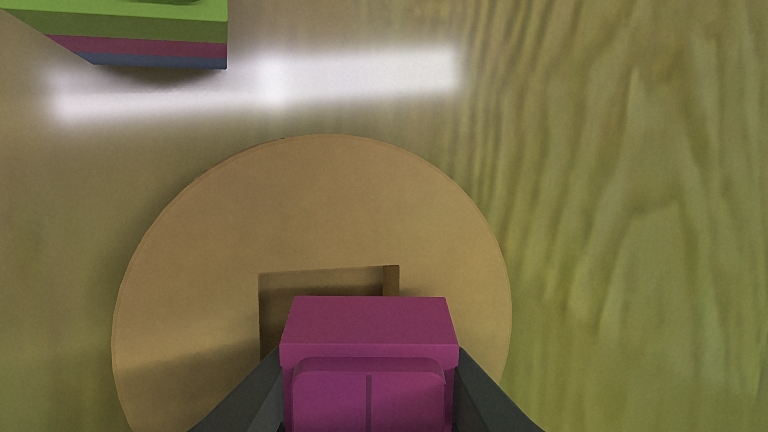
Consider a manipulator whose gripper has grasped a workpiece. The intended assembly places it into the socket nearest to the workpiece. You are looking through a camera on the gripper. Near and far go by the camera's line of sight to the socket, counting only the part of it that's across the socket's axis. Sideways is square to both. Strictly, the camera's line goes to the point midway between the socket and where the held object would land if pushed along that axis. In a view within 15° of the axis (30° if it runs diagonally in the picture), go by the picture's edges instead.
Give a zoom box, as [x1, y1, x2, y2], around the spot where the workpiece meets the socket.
[210, 122, 520, 432]
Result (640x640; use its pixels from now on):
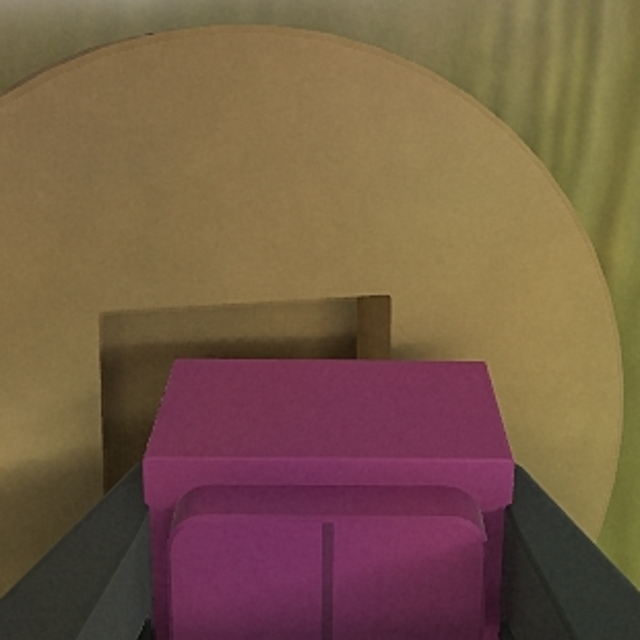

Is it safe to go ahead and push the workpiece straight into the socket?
Not yet. Tilt the workpiece's tail end 17.6 degrees to the right, pivoting on its leading end. Move the workpiece 4 mm to the left and 6 mm toward the viewer. Then push it straight in.

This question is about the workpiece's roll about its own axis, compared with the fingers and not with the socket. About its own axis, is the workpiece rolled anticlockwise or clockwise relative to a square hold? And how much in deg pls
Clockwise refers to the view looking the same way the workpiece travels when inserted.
Clockwise, 0.3 degrees

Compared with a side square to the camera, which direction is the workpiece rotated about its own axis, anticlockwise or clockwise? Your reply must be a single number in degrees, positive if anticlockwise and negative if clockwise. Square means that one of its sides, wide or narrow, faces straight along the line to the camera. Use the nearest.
0.2

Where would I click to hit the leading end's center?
(329, 497)

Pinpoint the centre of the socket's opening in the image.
(251, 445)

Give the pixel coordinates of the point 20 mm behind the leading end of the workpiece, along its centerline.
(327, 622)

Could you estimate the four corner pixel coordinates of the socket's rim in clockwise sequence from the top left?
(98, 311), (391, 294), (389, 565), (106, 601)

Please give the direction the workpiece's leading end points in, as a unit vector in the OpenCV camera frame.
[-0.02, -0.30, 0.95]

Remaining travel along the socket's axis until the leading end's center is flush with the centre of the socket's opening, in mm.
10 mm

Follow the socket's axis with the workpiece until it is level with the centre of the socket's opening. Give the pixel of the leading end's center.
(308, 465)

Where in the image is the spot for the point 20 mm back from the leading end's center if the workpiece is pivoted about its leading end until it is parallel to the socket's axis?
(384, 582)
